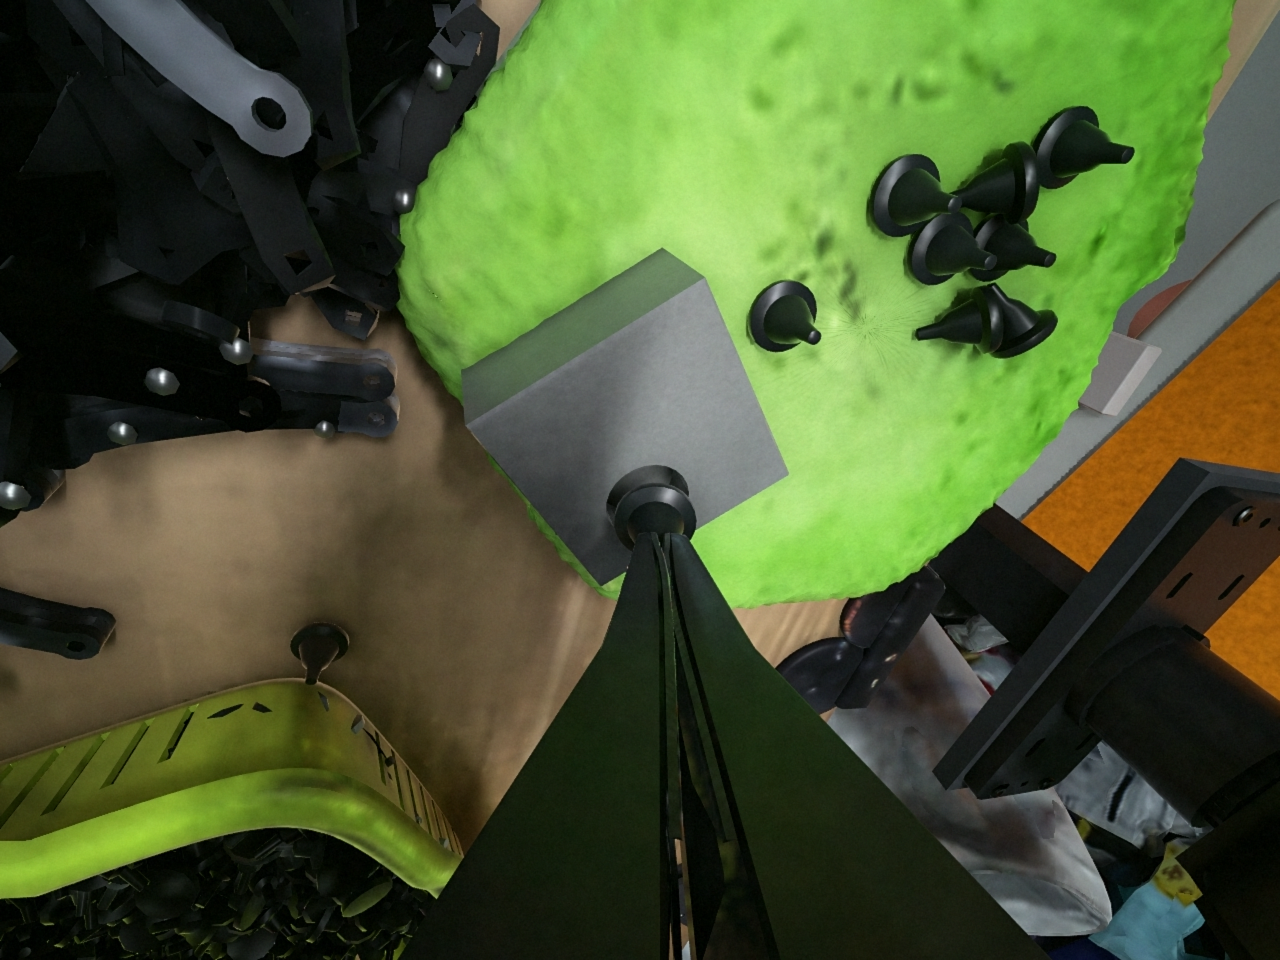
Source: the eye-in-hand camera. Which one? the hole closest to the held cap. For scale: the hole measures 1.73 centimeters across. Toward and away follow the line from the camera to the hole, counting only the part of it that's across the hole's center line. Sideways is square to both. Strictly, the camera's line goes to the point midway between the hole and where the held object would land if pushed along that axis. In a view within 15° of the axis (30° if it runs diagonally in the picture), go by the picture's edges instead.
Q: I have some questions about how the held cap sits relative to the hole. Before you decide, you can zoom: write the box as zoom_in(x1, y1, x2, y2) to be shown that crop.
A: zoom_in(590, 440, 750, 600)
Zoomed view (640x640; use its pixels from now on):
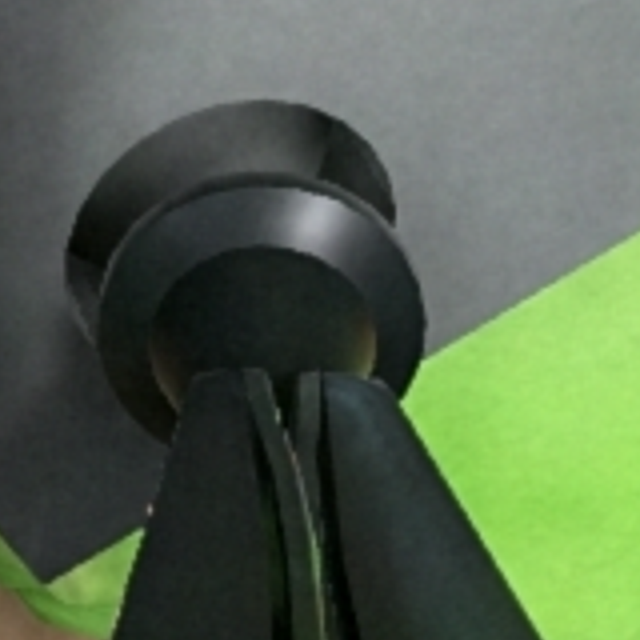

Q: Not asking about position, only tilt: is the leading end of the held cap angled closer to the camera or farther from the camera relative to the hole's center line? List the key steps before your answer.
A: Leading end at x=260, y=304
10 mm back along its center line: x=266, y=416
If it were straight, that would be at x=324, y=431
The difference has a component of 33.7 px closer to the camera
At about 16.27 px/mm, that's 33.7 / 16.27 = 2.1 mm
Its back end leans asin(2.1 / 10) = 12° that way, so its leading end points farther from the camera
So: Farther

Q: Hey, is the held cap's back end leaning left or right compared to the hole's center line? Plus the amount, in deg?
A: 12° left

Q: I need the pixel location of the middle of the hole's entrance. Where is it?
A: x=232, y=248

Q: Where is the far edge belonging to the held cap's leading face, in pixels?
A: x=316, y=431

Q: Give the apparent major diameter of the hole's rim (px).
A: 347

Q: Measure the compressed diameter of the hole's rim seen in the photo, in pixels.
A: 270

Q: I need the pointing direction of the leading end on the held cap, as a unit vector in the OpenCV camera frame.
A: [0.00, -0.45, 0.89]

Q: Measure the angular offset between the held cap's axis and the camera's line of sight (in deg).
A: 30

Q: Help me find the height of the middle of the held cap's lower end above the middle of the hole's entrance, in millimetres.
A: 4.6

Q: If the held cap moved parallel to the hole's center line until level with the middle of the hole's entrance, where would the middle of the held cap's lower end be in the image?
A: x=233, y=251
